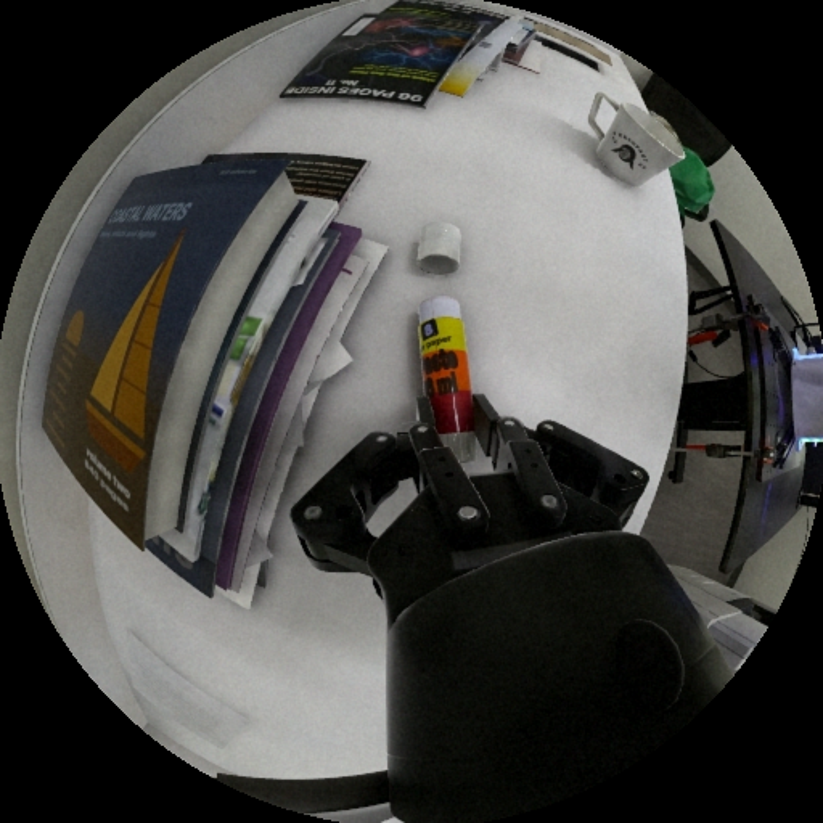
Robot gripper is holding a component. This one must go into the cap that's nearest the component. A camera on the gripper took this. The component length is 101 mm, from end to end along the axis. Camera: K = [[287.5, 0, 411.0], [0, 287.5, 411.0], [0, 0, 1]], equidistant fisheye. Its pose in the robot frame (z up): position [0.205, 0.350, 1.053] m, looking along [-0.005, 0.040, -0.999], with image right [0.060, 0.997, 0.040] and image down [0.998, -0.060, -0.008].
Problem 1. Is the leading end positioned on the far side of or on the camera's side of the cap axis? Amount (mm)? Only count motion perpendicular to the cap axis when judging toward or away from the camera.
Unclear from this view: somewhere between 4.0 mm to the camera's side and 6.0 mm to the far side. A closer look or another angle would help.

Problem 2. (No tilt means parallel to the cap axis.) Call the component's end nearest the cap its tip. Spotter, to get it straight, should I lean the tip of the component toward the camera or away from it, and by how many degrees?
Toward the camera, 3°

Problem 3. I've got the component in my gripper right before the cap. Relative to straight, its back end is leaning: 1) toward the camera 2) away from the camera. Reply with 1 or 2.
1

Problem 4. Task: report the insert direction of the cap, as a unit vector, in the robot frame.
[-0.99, 0.15, 0.00]

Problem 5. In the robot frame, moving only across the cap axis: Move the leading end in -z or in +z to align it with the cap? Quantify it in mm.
Hard to tell from this view: somewhere between 8.0 mm -z and 2.0 mm +z. A closer look or another angle would help.

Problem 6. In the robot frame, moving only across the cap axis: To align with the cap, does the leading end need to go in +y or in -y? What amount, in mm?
-y, 1.9 mm

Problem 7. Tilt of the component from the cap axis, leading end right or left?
Left

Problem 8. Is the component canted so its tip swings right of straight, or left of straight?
Left

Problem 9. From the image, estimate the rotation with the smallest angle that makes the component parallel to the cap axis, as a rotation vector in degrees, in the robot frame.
[1, 4, -10]

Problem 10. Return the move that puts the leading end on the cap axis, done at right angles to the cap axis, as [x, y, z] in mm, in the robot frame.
[-0.3, -1.9, -0.4]

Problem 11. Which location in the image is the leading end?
(438, 303)

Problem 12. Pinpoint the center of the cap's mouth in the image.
(438, 265)

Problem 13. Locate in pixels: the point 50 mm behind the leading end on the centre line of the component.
(446, 377)

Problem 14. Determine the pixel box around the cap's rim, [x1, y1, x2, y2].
[418, 255, 457, 274]

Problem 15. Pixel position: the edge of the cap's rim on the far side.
(437, 274)

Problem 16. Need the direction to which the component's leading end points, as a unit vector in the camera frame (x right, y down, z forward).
[-0.08, -0.99, 0.07]

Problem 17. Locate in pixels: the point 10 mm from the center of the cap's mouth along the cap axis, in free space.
(437, 277)

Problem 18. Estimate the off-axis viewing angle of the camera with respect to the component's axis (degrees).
65 degrees

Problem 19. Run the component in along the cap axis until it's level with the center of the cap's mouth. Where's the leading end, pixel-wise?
(441, 265)

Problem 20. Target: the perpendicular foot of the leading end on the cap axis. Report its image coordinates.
(435, 303)

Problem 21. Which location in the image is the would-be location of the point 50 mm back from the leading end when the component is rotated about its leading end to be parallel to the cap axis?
(432, 378)
